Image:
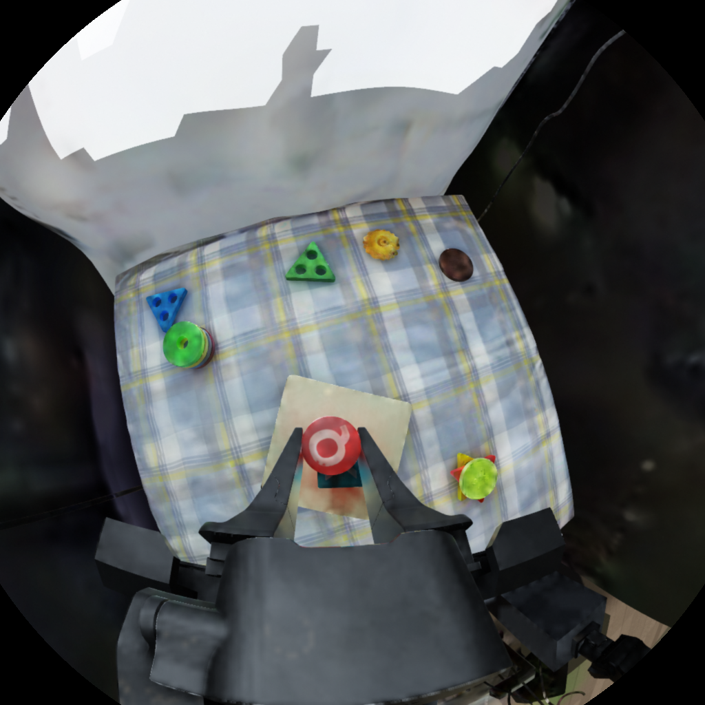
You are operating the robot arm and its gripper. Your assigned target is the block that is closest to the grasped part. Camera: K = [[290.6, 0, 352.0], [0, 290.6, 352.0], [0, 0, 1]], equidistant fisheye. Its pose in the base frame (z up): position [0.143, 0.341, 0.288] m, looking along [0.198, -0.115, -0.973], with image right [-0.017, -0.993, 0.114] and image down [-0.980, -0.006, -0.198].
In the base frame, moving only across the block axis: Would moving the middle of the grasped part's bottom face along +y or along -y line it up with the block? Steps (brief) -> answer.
Move right ≈ 7.0 mm, along [-0.02, -1.00, 0.00]
Move toward the bottom of the picture ≈ 15.7 mm, along [-1.00, 0.02, 0.00]
y: 7.0 × -1.0 + 15.7 × 0.02 = -6.7 mm
So: -y

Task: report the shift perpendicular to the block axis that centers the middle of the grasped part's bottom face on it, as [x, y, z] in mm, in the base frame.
[-15.8, -6.8, 0.0]

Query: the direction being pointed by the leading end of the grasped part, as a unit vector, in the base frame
[-0.01, 0.00, -1.00]

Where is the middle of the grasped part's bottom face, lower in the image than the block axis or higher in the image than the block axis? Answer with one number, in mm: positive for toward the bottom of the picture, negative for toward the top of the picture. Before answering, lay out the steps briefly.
Leading end at (329, 440), block at (340, 465)
Gap along the axis ≈ 2.1 mm
Pushed straight on, it lands at (329, 440)
Its miss has a component of 25.1 px toward the top of the picture
Scale that way ≈ 1.6 px/mm
Offset = 25.1 / 1.6 = 15.7 mm
So: -15.7

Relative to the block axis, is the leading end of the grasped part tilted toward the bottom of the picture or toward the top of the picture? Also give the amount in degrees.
0°
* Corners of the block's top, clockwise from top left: (316, 442), (364, 441), (364, 487), (317, 488)
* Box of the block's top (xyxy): [316, 441, 364, 488]
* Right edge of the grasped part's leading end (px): (354, 440)
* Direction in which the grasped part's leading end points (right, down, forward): [-0.11, 0.21, 0.97]
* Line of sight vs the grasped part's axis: 6°
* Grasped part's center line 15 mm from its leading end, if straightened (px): (330, 443)
